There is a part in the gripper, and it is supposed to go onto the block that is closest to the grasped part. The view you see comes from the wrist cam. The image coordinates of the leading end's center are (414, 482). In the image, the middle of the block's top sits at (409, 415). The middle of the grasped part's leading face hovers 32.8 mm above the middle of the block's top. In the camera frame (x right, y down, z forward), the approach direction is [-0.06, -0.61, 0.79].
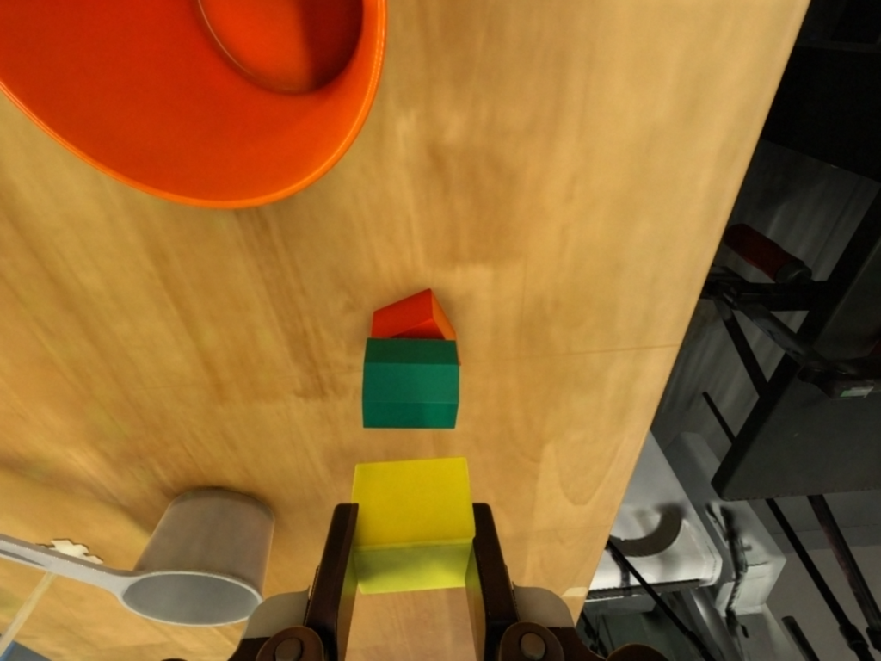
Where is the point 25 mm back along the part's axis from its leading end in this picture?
(415, 561)

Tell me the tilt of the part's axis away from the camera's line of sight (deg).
57°

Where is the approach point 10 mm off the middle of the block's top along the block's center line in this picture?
(410, 436)

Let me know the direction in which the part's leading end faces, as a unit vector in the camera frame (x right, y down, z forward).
[-0.05, -0.61, 0.79]

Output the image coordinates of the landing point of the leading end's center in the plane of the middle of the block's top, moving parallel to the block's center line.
(413, 408)

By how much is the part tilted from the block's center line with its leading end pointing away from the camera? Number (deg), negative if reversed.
0

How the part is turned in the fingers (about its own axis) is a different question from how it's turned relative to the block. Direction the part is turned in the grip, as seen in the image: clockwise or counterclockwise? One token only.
counterclockwise

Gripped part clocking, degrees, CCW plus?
+6°

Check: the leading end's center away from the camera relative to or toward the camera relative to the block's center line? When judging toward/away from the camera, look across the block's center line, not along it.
Toward

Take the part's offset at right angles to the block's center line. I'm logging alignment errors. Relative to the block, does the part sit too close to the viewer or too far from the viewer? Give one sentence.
It sits too close to the viewer.

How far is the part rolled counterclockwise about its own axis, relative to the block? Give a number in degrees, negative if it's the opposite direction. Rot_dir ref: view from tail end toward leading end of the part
8

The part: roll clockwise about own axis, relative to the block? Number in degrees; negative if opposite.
-8

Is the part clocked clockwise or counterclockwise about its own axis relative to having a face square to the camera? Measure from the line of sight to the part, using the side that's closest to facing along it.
Counterclockwise
